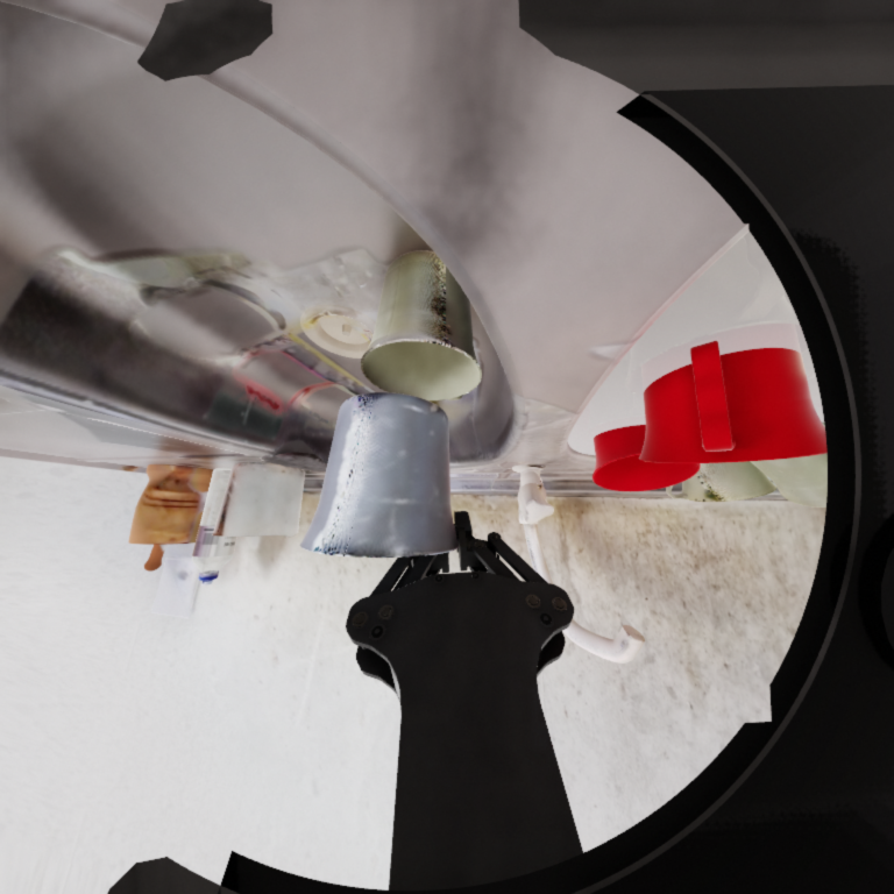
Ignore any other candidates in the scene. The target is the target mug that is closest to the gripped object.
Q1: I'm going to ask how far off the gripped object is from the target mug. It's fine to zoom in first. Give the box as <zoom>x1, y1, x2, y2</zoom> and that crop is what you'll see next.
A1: <zoom>160, 210, 540, 590</zoom>
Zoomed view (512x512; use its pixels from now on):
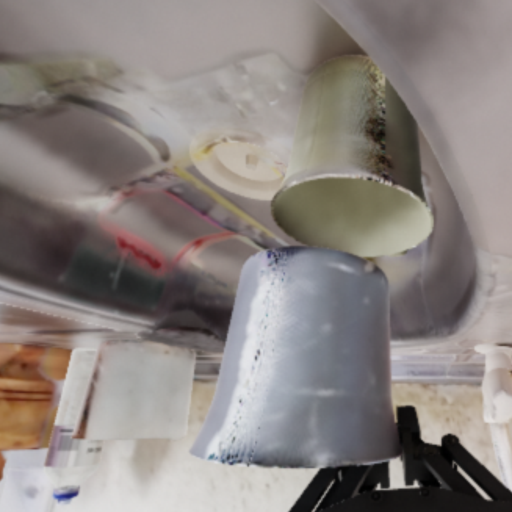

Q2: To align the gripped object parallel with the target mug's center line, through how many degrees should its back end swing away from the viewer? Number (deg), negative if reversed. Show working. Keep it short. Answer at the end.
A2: If it were straight, the gripped object would be seen about 69° from end-on
It's seen about 71° from end-on
Its back end leans 71 - 69 = 2° away from the viewer, so its leading end points toward the viewer
Final answer: -2

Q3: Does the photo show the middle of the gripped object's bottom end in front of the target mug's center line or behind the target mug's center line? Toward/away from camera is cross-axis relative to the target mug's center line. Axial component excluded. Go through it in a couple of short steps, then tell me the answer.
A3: Leading end at (319, 268), target mug at (353, 225)
Gap along the axis ≈ 32.5 mm
Pushed straight on, it lands at (324, 209)
Its miss has a component of 11.9 px toward the viewer
Scale that way ≈ 0.95 px/mm
Offset = 11.9 / 0.95 = 12.5 mm
Final answer: In front

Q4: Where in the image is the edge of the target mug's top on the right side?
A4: (430, 233)

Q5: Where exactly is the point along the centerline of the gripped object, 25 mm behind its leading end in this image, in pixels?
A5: (315, 318)

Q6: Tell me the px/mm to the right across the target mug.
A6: 1.8

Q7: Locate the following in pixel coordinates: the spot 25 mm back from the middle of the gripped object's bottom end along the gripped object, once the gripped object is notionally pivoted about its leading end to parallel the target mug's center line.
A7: (315, 317)

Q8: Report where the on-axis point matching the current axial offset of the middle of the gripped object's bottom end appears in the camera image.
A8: (350, 280)
